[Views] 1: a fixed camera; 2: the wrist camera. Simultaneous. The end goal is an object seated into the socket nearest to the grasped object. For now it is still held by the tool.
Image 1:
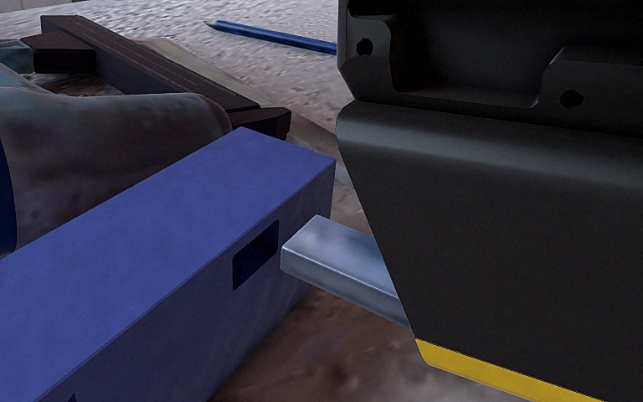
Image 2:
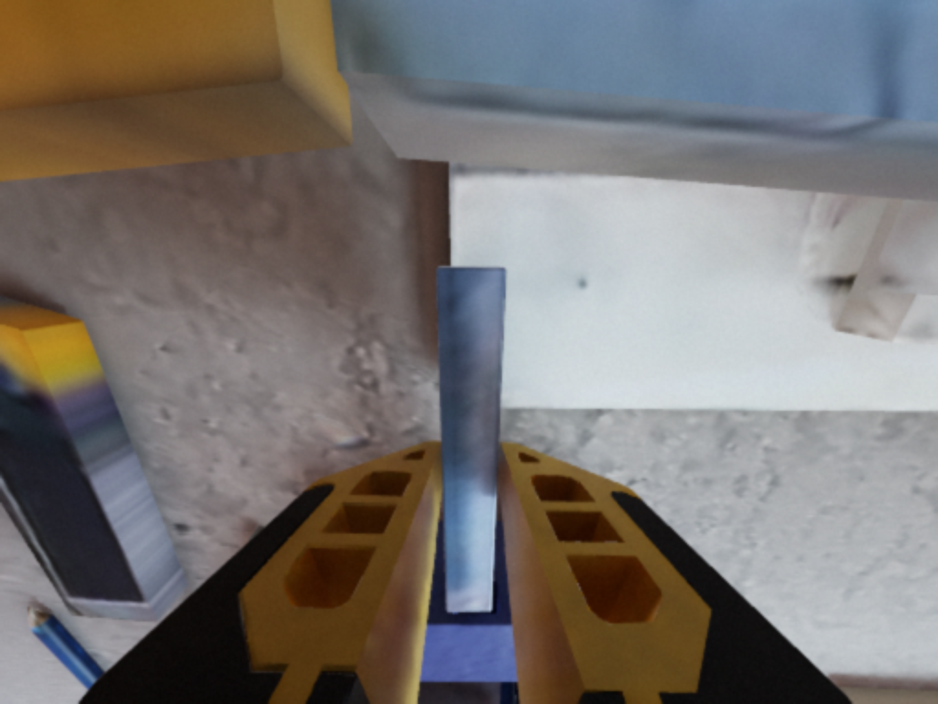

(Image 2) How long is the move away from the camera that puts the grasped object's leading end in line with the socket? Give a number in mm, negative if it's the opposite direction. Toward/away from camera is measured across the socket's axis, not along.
+7.9

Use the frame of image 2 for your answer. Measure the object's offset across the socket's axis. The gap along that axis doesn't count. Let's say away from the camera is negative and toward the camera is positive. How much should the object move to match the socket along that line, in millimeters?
-7.9 mm

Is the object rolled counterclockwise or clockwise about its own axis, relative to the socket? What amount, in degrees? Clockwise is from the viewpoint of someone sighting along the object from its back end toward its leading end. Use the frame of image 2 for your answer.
1.4 degrees counterclockwise

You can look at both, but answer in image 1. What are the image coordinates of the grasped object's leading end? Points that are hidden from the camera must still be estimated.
(298, 240)

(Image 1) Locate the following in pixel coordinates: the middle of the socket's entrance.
(256, 254)

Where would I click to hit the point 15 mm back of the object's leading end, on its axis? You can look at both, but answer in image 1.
(350, 263)

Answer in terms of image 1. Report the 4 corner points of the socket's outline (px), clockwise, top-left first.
(232, 256), (279, 217), (277, 251), (232, 292)

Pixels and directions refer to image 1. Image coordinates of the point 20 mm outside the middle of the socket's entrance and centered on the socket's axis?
(322, 283)

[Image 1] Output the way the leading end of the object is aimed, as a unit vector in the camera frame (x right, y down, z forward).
[-0.86, -0.34, 0.38]

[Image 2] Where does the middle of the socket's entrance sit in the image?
(474, 596)

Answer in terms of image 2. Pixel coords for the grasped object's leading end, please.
(468, 600)

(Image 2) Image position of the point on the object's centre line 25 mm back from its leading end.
(469, 552)

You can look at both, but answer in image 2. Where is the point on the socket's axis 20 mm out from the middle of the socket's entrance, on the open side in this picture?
(474, 562)

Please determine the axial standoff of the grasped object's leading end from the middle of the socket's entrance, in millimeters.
11.0

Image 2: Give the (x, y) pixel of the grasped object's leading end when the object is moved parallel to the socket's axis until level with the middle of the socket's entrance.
(468, 619)

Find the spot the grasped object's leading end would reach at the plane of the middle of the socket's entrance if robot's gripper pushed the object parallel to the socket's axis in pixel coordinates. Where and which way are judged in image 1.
(262, 225)

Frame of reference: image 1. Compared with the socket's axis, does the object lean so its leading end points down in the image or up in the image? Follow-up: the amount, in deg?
0.5 degrees up

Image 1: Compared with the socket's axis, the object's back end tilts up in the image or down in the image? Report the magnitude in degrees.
0.5 degrees down

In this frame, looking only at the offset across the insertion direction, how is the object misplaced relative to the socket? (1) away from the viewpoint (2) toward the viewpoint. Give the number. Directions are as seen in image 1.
2

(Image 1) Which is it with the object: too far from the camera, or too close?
Too close to the camera, 3.8 mm.
